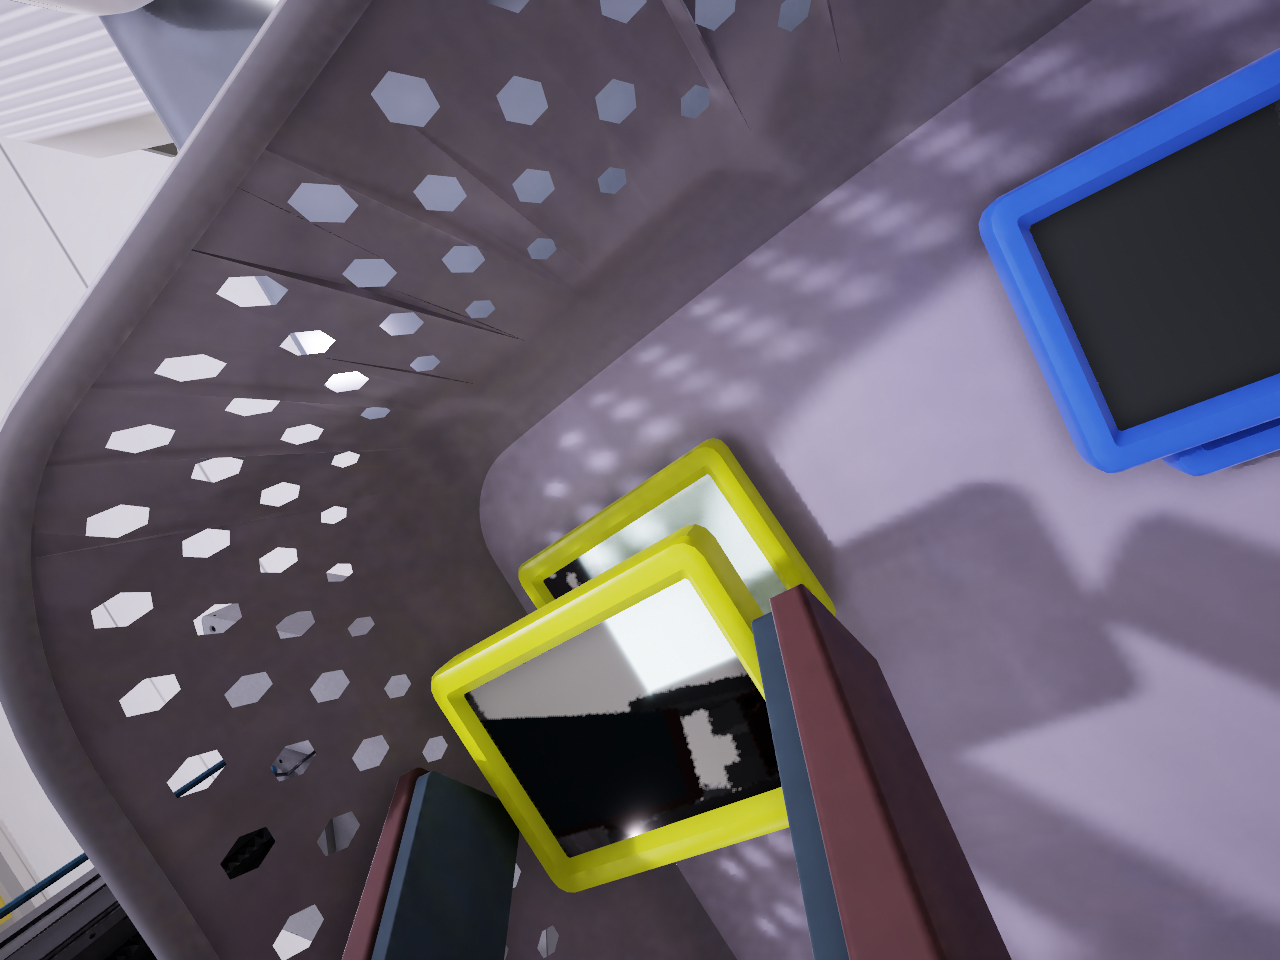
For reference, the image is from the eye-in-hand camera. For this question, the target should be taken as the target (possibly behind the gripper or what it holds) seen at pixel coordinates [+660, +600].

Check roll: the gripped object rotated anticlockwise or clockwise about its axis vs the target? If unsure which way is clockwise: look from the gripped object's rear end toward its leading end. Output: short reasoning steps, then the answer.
Across its leading end, its midline runs from (561, 595) to (707, 823)
Matched to the target, that would run from (557, 597) to (711, 822)
So it's rolled about 2° clockwise
Answer: Clockwise
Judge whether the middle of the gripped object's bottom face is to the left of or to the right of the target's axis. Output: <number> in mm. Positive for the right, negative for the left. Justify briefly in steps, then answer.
Leading end at (634, 709), target at (660, 600)
Gap along the axis ≈ 28.0 mm
Pushed straight on, it lands at (683, 629)
Its miss has a component of 22.9 px to the right
Scale that way ≈ 5.01 px/mm
Offset = 22.9 / 5.01 = 4.6 mm
Answer: 4.6
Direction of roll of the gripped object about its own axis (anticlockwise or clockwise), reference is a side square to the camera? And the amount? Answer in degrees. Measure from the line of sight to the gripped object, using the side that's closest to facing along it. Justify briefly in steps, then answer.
Across its leading end, its midline runs from (561, 595) to (707, 823)
Square to the camera, that would run from (523, 635) to (755, 789)
So it's rolled about 29° clockwise
Answer: 29° clockwise
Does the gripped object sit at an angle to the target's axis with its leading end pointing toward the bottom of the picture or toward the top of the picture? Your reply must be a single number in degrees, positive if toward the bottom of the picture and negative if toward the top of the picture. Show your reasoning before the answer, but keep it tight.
Leading end at (634, 709)
10 mm back along its center line: (610, 750)
If it were straight, that would be at (610, 750)
The difference has a component of 0.4 px toward the bottom of the picture
At about 6.33 px/mm, that's 0.4 / 6.33 = 0.1 mm
Its rear end leans asin(0.1 / 10) = 1° that way, so its leading end points toward the top of the picture
Answer: -1
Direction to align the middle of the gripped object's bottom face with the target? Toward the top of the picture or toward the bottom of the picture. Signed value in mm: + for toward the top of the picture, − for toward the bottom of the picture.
5.4
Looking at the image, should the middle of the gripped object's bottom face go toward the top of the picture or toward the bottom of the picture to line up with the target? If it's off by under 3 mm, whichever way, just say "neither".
Up
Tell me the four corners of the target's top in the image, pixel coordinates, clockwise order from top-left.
(508, 573), (709, 438), (841, 631), (619, 736)
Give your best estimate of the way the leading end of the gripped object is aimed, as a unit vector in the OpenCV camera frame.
[0.32, -0.22, 0.92]
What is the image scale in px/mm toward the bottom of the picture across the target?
4.8
